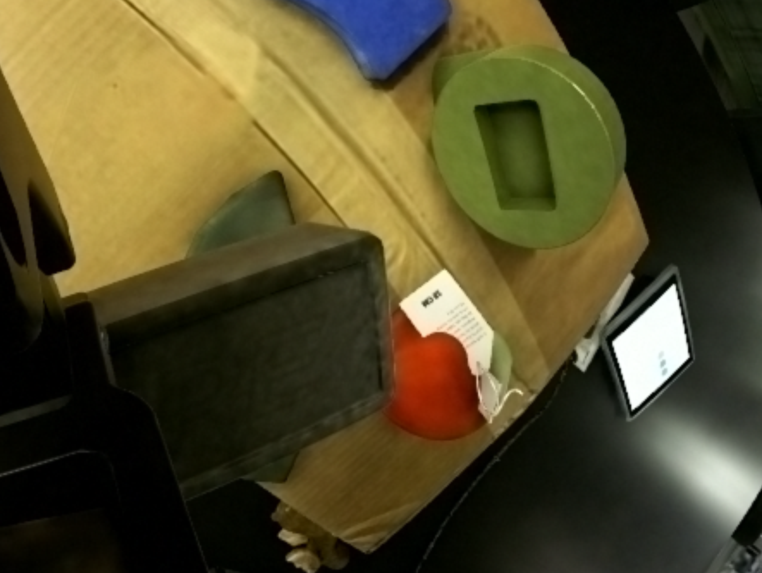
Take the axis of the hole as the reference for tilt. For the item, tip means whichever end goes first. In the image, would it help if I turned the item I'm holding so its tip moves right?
No
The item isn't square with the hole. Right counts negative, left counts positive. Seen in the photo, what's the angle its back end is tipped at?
16°
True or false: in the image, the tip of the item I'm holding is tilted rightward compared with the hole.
True
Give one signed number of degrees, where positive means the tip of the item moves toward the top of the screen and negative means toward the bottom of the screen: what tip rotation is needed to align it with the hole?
2
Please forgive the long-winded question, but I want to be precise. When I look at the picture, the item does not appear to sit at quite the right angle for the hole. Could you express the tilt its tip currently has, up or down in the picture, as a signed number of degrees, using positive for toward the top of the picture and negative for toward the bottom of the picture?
-2°
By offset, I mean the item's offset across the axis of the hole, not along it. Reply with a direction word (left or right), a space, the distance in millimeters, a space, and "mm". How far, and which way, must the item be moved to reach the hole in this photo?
left 1 mm
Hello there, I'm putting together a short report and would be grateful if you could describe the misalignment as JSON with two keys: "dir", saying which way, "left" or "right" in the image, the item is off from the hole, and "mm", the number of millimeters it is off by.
{"dir": "right", "mm": 1}
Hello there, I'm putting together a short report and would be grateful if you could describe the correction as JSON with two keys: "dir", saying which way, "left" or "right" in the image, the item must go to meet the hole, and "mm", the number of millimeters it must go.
{"dir": "left", "mm": 1}
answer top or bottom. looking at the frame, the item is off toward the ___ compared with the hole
top
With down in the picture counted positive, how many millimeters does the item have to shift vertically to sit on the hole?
2 mm
